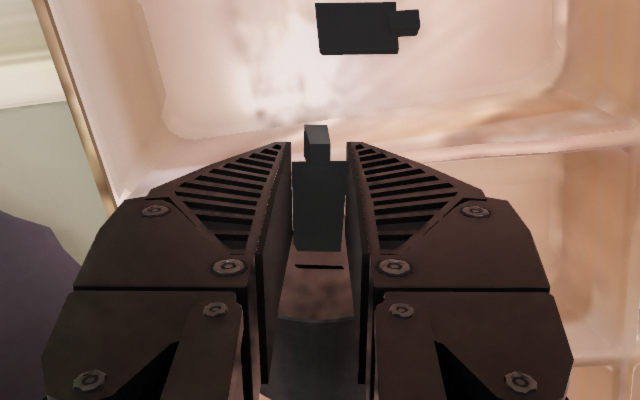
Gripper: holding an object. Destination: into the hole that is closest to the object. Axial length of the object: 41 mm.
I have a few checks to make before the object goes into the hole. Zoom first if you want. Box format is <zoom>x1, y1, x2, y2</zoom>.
<zoom>210, 80, 480, 350</zoom>
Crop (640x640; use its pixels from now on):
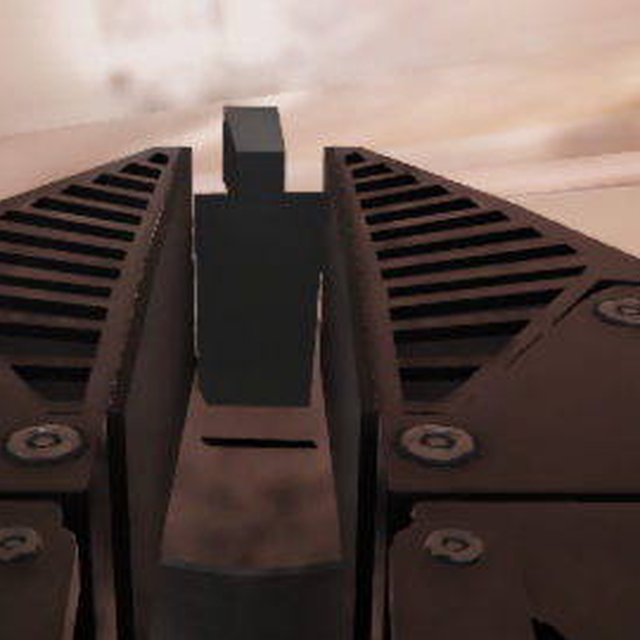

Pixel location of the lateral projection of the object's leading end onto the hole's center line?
(259, 400)

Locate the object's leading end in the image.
(255, 408)

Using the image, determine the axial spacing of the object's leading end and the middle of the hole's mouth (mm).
6 mm

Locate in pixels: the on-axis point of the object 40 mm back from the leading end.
(258, 124)

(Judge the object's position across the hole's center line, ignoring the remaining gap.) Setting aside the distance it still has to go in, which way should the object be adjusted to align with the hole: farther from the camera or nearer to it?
Farther

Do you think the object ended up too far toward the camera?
Yes

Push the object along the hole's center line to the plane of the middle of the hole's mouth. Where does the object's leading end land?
(255, 451)

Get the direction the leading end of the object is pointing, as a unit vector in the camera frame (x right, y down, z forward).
[-0.01, 0.80, 0.60]

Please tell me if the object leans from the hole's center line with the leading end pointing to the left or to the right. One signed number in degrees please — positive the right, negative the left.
-1

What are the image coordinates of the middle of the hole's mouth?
(259, 443)

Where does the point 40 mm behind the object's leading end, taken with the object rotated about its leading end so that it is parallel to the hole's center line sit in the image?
(254, 90)

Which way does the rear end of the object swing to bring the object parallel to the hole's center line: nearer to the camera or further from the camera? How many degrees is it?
further, 13 deg

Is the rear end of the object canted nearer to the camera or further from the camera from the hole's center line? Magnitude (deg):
nearer, 13 deg

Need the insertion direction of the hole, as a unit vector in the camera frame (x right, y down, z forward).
[0.00, 0.92, 0.40]
